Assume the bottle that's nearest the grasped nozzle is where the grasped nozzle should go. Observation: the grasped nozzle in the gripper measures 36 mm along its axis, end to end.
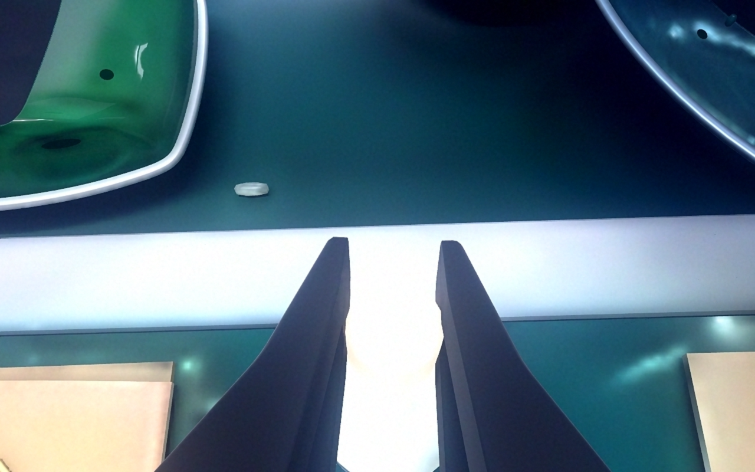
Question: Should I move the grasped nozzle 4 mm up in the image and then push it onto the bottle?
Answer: Not yet. Swing the grasped nozzle's rear end 2.5° up in the image, pivoting on its lower end. Then make that move, and slide it straight on.
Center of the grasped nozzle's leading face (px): (391, 350)
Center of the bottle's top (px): (391, 378)
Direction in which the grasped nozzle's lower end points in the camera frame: [0.02, 0.40, 0.92]
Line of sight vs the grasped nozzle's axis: 12.6°
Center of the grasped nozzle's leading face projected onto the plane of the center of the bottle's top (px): (392, 392)
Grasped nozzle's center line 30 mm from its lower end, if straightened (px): (391, 296)
